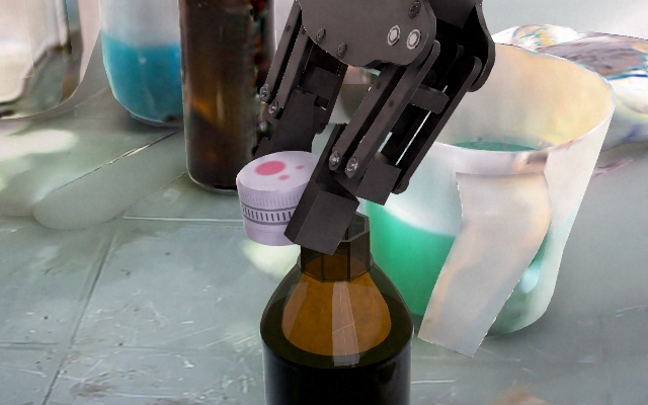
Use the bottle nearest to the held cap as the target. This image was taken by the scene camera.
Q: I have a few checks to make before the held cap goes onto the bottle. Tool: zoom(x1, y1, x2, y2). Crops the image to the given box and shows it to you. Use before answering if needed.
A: zoom(160, 50, 470, 360)
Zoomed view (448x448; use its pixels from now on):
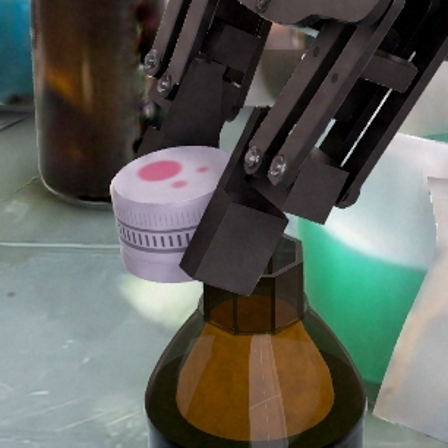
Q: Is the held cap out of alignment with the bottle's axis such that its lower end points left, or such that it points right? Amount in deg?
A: right, 7.5°
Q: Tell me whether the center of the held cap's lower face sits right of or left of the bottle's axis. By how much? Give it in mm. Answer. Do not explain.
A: left, 13.9 mm
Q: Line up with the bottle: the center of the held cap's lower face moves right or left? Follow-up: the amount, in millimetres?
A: right, 13.9 mm
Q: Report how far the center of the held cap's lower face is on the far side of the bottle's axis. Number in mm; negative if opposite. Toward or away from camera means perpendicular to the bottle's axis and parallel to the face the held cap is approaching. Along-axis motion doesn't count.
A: -4.9
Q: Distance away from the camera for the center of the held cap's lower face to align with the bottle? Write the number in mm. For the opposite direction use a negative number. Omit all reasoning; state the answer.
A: 4.9
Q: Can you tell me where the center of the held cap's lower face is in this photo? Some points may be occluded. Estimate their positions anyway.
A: [189, 249]
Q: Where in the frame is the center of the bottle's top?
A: [253, 251]
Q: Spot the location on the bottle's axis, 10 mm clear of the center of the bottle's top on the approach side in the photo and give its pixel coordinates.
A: [252, 211]
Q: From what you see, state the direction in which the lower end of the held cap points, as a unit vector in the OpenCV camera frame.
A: [0.15, 0.88, 0.46]
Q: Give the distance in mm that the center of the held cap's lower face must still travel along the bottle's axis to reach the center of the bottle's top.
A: 3.8 mm
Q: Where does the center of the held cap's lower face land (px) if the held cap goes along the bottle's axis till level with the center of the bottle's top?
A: [189, 264]
